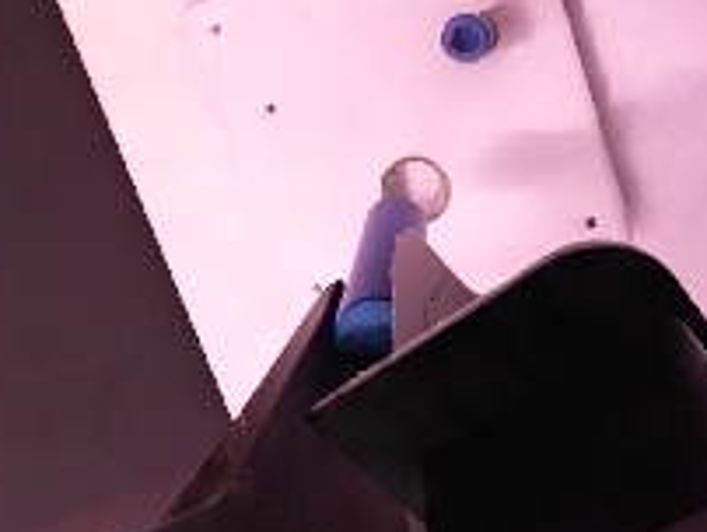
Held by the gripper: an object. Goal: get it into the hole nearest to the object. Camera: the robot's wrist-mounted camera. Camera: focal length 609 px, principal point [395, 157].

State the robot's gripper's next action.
Swing the object's back end 12 deg left and 3 deg toward the top of the picture, pivoting on its leading end. Shift the object 4 mm left and 2 mm toward the bottom of the picture. Then slide it straight in.
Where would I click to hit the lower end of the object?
[396, 225]
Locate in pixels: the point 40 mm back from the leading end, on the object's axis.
[383, 310]
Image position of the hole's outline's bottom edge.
[415, 219]
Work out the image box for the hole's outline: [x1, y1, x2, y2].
[386, 161, 445, 219]
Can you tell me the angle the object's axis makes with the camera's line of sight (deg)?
23 deg
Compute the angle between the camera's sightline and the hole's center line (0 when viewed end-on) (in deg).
21 deg
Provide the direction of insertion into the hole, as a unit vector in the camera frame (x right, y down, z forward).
[0.26, -0.23, 0.94]
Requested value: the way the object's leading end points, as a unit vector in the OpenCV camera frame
[0.06, -0.28, 0.96]
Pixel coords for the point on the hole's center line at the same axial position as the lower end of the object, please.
[382, 231]
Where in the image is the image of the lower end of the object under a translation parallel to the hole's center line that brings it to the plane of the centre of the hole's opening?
[427, 185]
